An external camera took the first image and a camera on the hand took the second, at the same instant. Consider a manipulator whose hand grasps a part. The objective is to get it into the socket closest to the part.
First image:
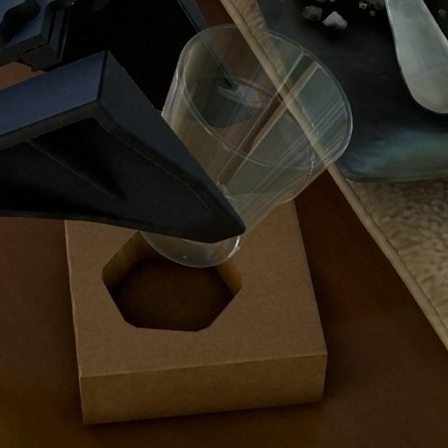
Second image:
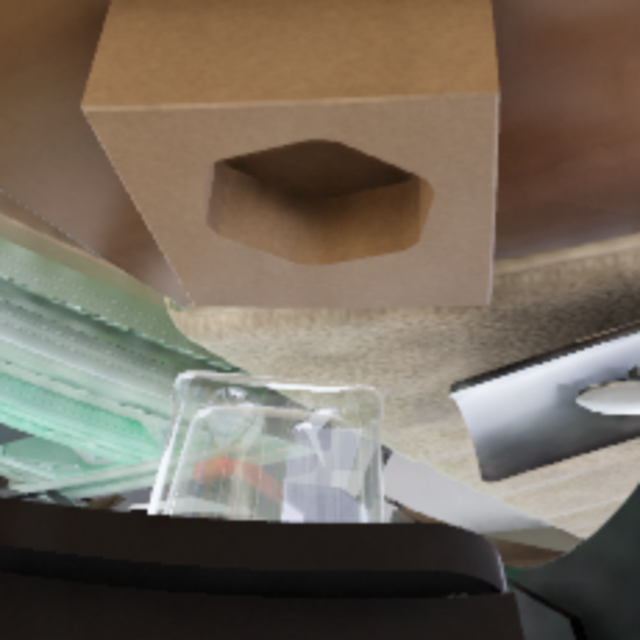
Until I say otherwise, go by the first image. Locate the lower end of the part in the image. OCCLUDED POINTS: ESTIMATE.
(185, 222)

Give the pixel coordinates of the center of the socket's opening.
(171, 278)

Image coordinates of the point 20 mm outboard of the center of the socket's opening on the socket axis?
(171, 238)

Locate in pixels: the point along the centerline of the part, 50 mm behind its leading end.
(250, 121)

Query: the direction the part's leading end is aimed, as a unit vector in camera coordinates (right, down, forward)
[-0.37, 0.59, 0.72]

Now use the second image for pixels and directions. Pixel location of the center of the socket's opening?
(315, 209)

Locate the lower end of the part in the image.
(280, 380)

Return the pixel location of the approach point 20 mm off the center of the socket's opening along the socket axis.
(307, 306)

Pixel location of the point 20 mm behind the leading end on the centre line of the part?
(268, 491)

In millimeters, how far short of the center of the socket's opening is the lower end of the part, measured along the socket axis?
32.8 mm

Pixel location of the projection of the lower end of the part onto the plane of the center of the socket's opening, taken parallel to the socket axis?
(296, 219)

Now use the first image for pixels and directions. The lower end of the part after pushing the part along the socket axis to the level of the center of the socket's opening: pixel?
(184, 287)

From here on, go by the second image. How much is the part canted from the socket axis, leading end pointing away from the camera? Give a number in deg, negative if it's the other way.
-22

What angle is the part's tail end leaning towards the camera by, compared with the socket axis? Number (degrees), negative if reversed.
-22

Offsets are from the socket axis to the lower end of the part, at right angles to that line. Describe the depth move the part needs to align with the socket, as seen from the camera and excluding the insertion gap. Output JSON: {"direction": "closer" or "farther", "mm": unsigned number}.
{"direction": "closer", "mm": 4.4}

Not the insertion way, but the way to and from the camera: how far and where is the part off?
4.4 mm too far from the camera

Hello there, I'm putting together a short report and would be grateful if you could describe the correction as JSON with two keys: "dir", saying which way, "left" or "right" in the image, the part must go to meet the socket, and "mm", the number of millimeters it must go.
{"dir": "right", "mm": 3.5}

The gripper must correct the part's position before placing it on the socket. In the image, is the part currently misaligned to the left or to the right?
To the left

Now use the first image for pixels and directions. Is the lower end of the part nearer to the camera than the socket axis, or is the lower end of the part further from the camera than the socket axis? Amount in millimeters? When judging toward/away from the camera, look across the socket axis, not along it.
Nearer, 3.8 mm

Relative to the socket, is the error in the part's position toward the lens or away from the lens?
Toward the lens
